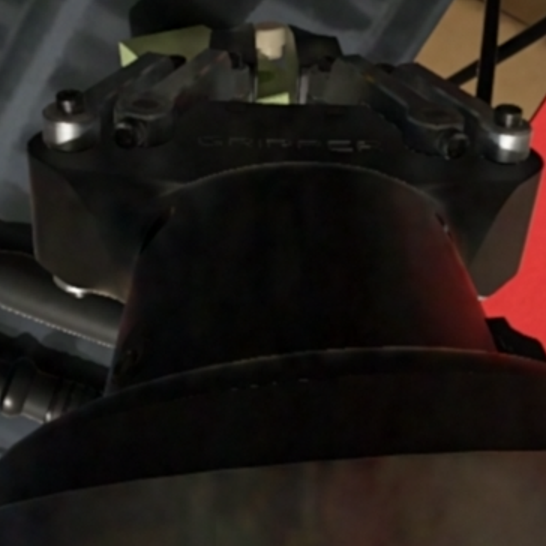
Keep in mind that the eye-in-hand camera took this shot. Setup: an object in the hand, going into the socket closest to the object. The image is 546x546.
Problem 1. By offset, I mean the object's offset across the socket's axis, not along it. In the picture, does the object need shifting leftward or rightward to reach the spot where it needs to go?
It needs shifting leftward.
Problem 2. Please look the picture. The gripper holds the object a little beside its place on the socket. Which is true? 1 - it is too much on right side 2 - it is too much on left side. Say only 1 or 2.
1
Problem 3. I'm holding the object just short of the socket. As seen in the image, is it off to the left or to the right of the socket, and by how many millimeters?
To the right, 4.8 mm
